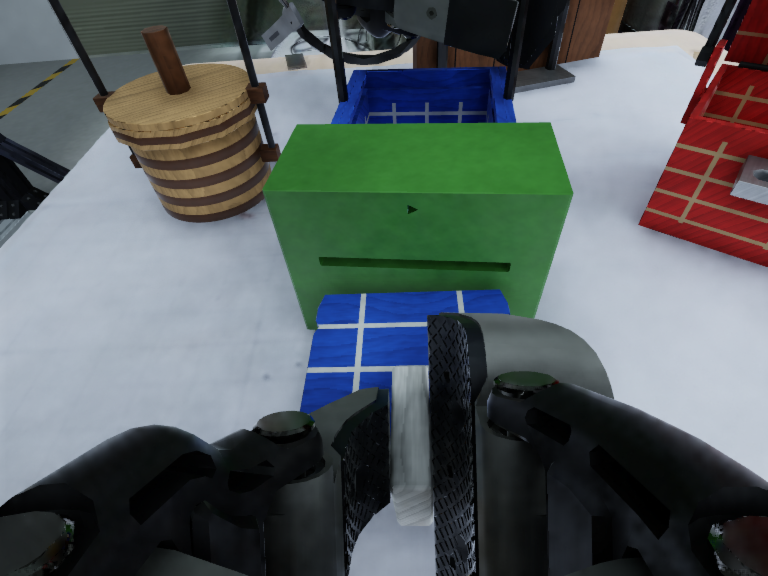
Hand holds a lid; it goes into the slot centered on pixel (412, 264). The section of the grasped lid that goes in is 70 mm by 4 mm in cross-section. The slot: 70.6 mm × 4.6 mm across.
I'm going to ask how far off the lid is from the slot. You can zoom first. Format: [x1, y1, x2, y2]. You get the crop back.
[180, 176, 580, 576]
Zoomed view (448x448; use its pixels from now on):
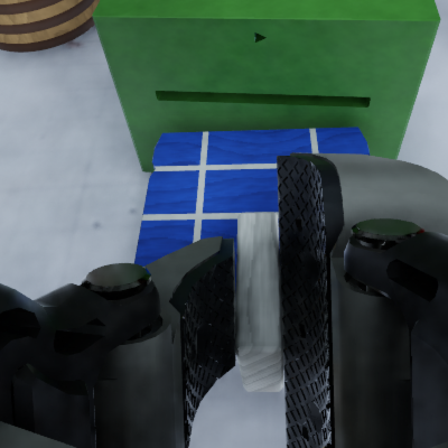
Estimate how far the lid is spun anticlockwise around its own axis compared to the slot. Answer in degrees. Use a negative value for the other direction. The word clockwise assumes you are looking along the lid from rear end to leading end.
0.9
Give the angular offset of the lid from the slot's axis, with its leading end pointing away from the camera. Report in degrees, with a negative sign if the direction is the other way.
0.3
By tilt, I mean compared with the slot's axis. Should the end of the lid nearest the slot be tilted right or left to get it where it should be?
right
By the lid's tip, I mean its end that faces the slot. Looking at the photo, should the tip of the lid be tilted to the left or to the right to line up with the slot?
To the right.
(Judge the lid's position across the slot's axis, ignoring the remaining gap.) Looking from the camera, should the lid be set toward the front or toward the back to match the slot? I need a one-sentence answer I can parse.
It should be set toward the front.
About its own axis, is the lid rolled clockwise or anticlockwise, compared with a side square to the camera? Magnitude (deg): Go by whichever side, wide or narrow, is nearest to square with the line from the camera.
Anticlockwise, 1.2°
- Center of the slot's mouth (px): (260, 98)
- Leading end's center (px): (258, 133)
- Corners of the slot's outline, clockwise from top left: (154, 90), (370, 97), (368, 107), (157, 100)
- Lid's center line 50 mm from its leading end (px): (261, 271)
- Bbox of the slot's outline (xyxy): [154, 90, 370, 107]
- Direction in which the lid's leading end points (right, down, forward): [0.03, -0.73, 0.68]
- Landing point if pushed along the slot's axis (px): (259, 122)
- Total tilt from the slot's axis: 4.7°
